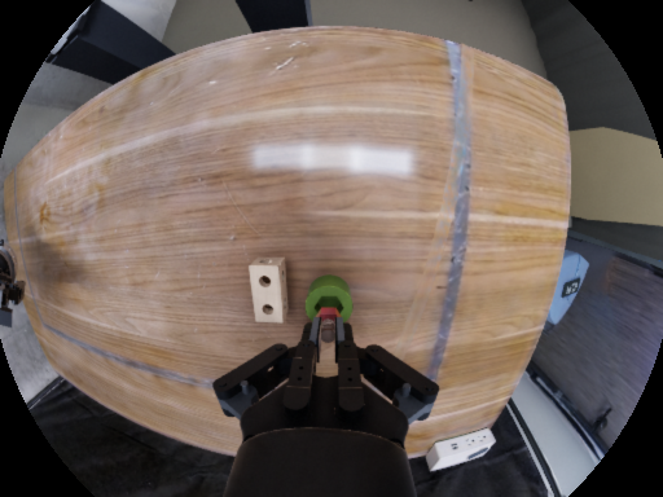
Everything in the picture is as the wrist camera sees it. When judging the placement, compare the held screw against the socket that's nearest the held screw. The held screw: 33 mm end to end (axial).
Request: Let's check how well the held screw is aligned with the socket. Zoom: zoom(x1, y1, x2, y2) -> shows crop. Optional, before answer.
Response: zoom(250, 250, 380, 380)
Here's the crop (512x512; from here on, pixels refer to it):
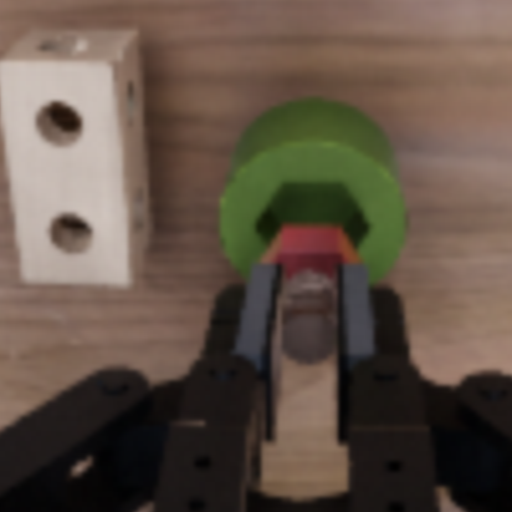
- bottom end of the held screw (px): (311, 265)
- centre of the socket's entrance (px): (312, 227)
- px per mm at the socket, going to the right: 4.1
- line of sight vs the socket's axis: 28 degrees
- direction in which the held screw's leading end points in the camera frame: [0.01, -0.25, 0.97]
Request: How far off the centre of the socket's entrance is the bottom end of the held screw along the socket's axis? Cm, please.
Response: Can't tell exactly at this size: roughly 0.3 to 2.6 cm. A closer look would help.
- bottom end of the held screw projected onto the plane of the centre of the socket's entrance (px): (311, 249)
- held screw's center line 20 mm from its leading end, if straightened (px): (310, 311)
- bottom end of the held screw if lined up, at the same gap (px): (312, 243)
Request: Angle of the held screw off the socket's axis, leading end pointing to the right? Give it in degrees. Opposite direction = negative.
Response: 1
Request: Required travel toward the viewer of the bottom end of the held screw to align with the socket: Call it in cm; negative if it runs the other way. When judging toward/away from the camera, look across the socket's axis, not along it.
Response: 0.6
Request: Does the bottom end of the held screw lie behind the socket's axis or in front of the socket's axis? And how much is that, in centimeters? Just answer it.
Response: 0.6 cm behind
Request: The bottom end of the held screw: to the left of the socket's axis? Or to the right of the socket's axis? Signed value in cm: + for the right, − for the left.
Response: 0.0
